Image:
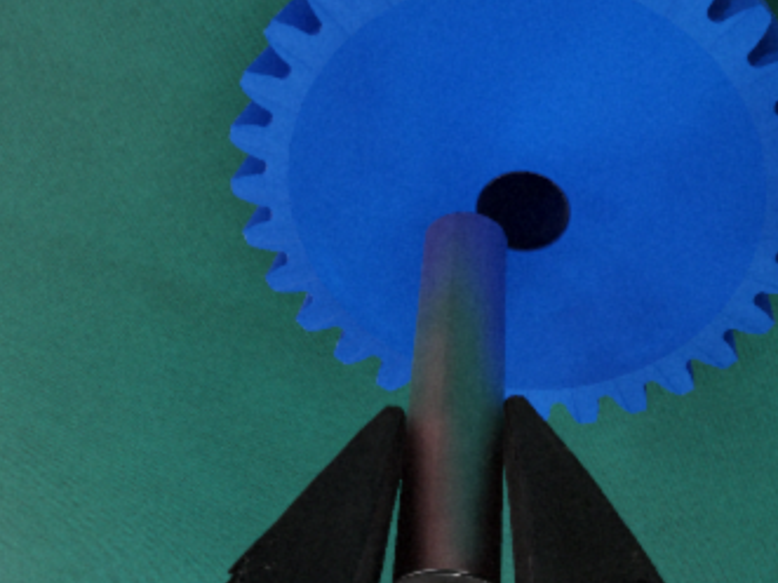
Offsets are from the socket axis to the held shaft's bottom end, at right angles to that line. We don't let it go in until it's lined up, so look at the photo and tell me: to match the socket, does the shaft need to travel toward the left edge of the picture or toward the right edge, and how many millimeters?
Toward the right edge, 8 mm
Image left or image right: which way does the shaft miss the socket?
Image left
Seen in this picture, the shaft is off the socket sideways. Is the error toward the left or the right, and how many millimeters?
Toward the left, 8 mm
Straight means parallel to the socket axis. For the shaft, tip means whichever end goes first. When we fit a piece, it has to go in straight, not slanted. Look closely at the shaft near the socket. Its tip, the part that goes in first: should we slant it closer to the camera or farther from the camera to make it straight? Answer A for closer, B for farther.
B
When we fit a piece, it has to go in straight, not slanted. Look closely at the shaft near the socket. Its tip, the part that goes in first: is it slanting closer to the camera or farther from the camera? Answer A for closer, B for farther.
A
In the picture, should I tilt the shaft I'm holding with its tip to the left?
No
